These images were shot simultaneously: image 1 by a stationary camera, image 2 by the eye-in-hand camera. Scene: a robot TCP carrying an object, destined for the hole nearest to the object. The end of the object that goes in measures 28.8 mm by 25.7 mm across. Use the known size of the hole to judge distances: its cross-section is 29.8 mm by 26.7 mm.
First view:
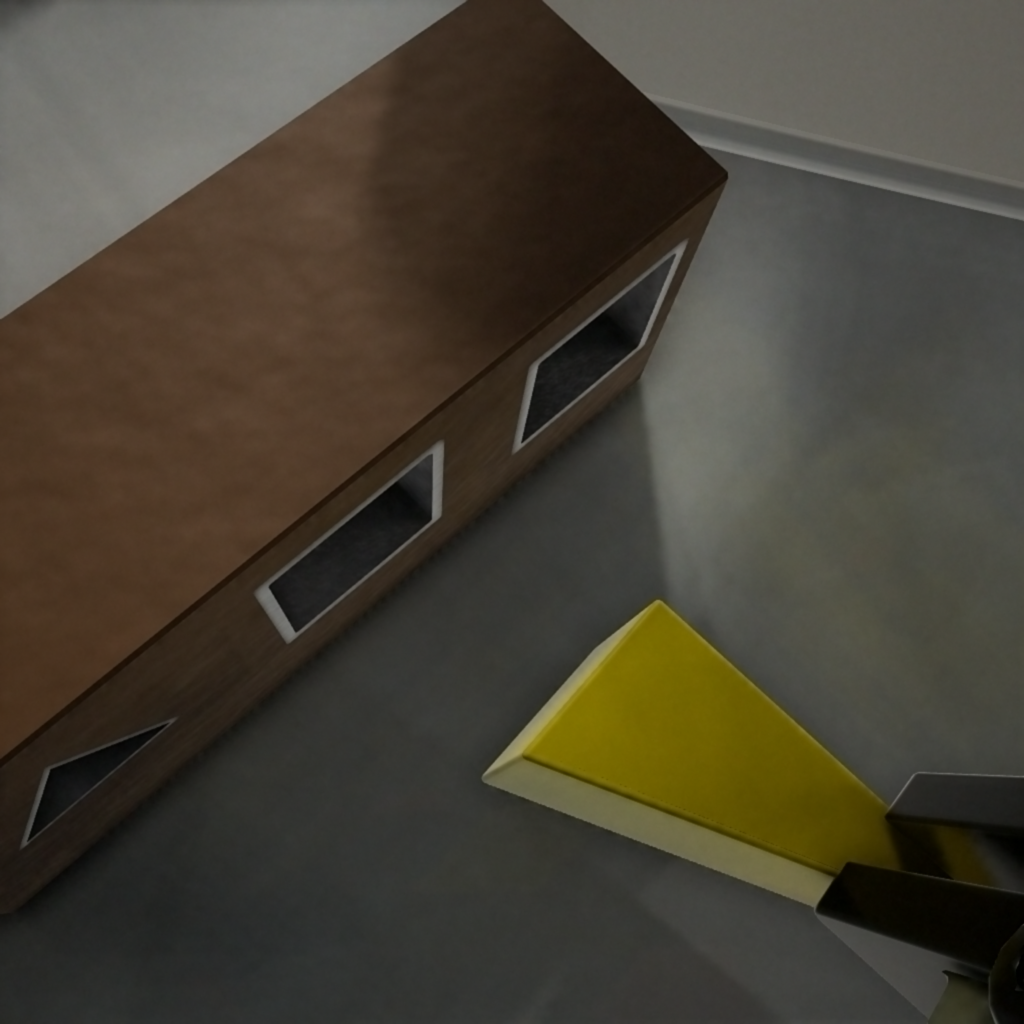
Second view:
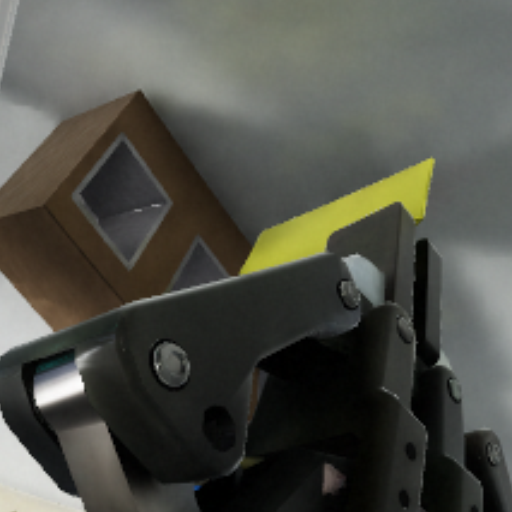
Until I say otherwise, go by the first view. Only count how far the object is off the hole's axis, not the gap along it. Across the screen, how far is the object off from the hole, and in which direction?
7.0 mm to the right
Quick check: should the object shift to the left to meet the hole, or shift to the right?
It should shift to the left.
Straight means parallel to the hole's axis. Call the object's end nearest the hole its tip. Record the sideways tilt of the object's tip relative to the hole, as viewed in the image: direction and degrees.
Left, 4.3°
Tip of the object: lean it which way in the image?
Right
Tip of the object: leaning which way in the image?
Left
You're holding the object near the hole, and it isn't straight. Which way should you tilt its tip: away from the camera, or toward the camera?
away
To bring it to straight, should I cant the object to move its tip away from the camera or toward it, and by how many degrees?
Tip away from the camera, 4.8°
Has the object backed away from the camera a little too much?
No
